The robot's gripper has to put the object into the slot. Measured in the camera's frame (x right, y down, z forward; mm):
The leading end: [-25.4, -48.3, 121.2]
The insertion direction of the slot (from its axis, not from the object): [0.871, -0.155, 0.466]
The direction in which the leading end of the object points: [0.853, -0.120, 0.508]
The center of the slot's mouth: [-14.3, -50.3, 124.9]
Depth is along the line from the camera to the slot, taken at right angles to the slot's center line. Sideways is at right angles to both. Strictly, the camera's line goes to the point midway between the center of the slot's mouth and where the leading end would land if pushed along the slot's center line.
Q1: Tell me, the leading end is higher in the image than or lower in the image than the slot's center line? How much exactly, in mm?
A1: 0.8 mm lower
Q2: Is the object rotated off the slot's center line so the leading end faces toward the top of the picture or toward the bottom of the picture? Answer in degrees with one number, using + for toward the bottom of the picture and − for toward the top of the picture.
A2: 3
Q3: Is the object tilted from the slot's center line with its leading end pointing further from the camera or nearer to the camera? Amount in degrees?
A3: 2° further
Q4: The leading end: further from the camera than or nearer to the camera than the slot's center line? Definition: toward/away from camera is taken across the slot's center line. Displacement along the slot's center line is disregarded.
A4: Further
